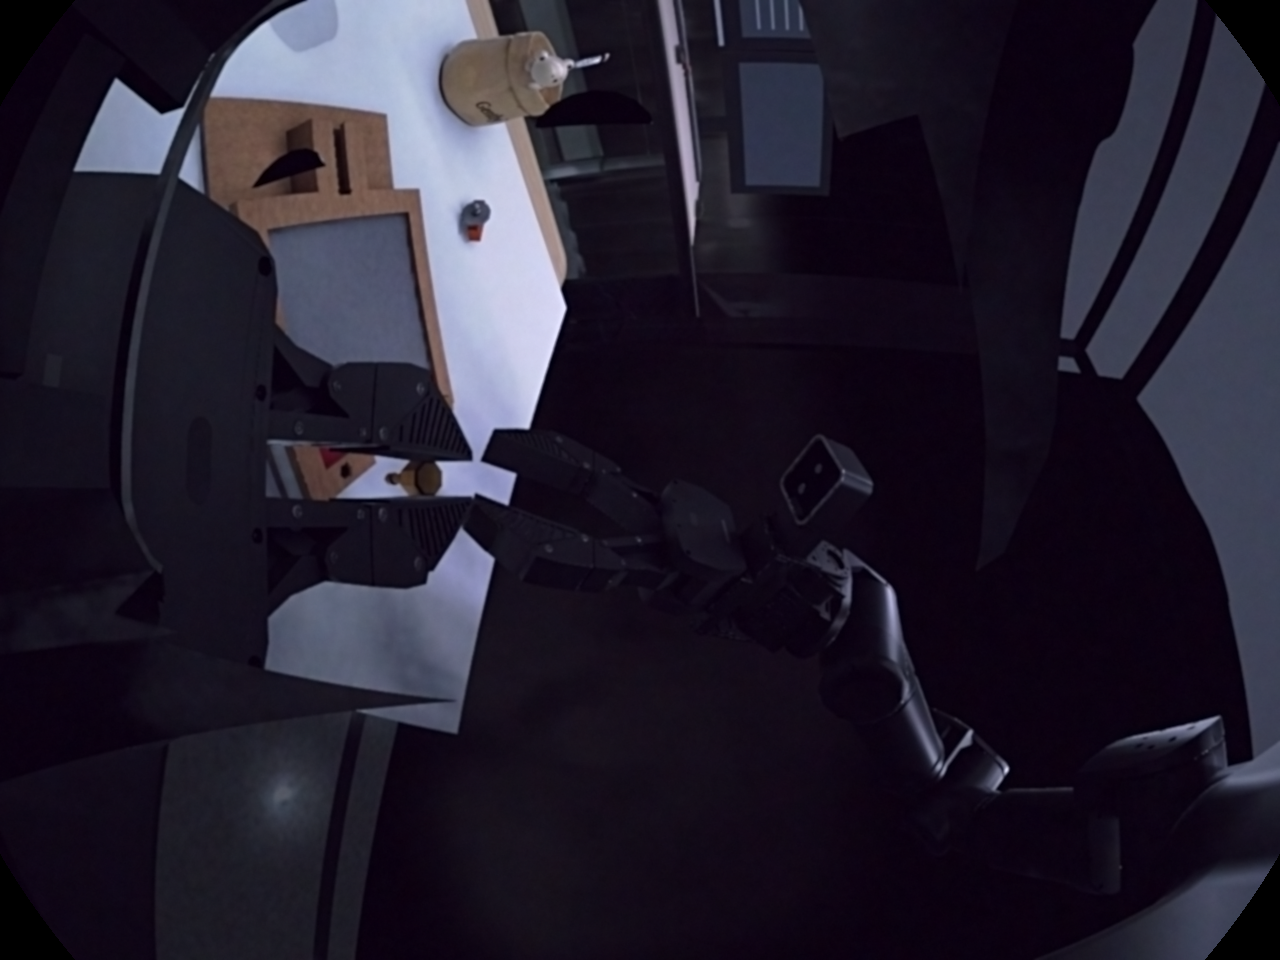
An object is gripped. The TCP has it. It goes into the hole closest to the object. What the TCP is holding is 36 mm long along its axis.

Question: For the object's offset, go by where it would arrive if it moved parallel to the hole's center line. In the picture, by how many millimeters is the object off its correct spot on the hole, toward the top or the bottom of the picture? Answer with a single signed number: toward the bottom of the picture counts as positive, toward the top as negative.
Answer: +2.9 mm
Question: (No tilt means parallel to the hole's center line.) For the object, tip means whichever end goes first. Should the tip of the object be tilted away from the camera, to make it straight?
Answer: No
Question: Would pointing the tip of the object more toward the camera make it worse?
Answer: No
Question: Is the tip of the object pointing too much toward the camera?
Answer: No
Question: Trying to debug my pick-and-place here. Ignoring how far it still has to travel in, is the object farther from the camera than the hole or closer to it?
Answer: Closer
